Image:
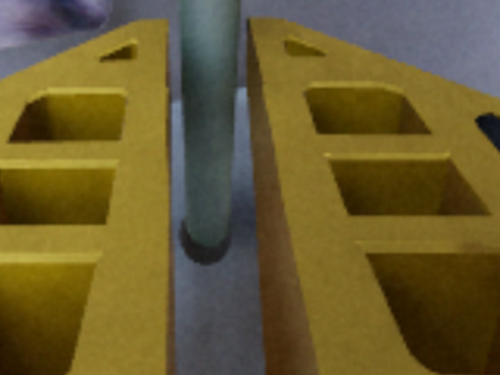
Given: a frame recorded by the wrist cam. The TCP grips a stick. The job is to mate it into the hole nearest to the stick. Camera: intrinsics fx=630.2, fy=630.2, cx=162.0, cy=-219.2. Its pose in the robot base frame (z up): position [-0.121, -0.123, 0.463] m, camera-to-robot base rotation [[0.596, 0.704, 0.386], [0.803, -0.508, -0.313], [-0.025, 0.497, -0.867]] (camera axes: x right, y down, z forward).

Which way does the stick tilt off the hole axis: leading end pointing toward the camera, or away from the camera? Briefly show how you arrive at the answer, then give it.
If it were straight, the stick would be seen about 25° from end-on
It's seen about 21° from end-on
Its back end leans 25 - 21 = 4° toward the camera, so its leading end points away from the camera
Final answer: Away
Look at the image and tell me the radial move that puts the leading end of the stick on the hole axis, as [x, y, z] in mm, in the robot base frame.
[-0.3, -0.4, 1.8]
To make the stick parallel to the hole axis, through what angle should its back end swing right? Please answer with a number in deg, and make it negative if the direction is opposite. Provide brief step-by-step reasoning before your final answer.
Leading end at [207, 221]
50 mm back along its center line: [209, 63]
If it were straight, that would be at [201, 41]
The difference has a component of 6.6 px right
At about 7.02 px/mm, that's 6.6 / 7.02 = 0.9 mm
Its back end leans asin(0.9 / 50) = 1° that way, so its leading end points left
Final answer: -1
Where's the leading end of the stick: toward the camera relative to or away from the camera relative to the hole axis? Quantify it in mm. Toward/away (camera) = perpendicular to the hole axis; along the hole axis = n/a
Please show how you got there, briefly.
Leading end at [207, 221], hole at [205, 234]
Gap along the axis ≈ 0.8 mm
Pushed straight in, it lands at [207, 223]
Its miss has a component of 10.9 px away from the camera
Scale that way ≈ 6.06 px/mm
Offset = 10.9 / 6.06 = 1.8 mm
Final answer: 1.8 mm away
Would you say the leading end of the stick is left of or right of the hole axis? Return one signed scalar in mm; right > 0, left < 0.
0.5
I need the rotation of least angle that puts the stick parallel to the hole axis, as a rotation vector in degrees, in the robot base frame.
[-2, -3, 1]
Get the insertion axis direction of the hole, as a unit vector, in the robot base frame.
[0.83, -0.55, 0.00]
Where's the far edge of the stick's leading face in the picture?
[206, 197]
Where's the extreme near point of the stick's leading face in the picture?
[208, 246]
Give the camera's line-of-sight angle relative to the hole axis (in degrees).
25
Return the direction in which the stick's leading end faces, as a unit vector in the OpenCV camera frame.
[0.04, 0.83, 0.56]
